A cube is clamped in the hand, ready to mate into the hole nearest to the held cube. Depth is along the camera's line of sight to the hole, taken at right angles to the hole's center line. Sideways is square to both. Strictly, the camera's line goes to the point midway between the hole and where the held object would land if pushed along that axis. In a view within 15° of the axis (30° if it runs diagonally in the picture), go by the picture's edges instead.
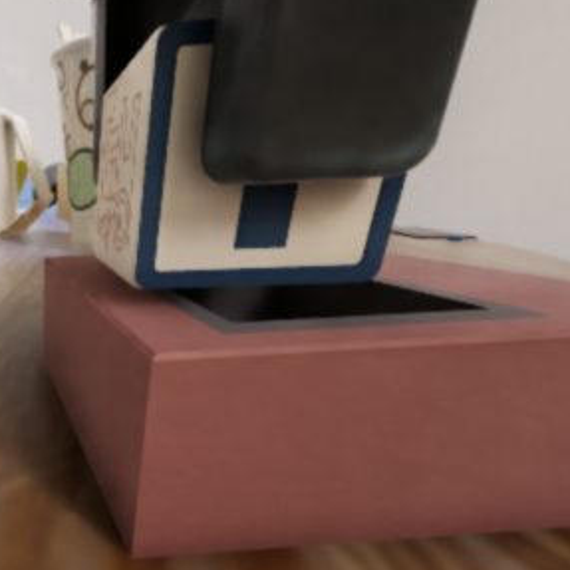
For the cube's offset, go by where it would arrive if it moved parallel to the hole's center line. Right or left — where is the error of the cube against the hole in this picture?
Left
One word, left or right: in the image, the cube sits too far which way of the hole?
left
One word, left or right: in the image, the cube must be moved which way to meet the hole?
right
